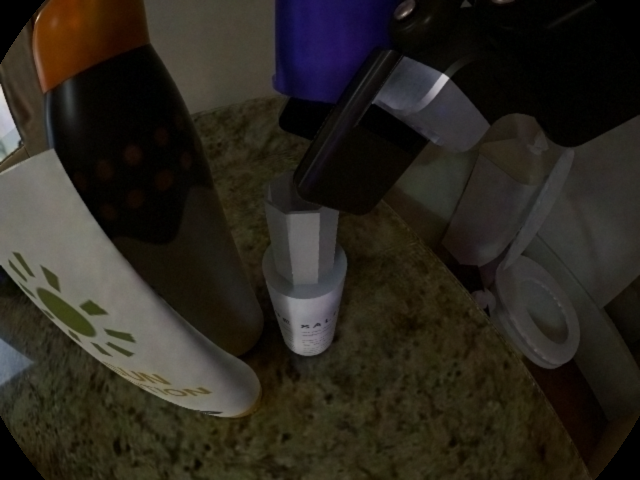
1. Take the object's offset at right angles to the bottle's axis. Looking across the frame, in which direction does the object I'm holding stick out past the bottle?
To the right.
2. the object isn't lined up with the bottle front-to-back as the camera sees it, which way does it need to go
forward, toward the camera
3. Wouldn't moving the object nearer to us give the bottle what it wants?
Yes
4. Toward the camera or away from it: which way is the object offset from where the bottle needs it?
Away
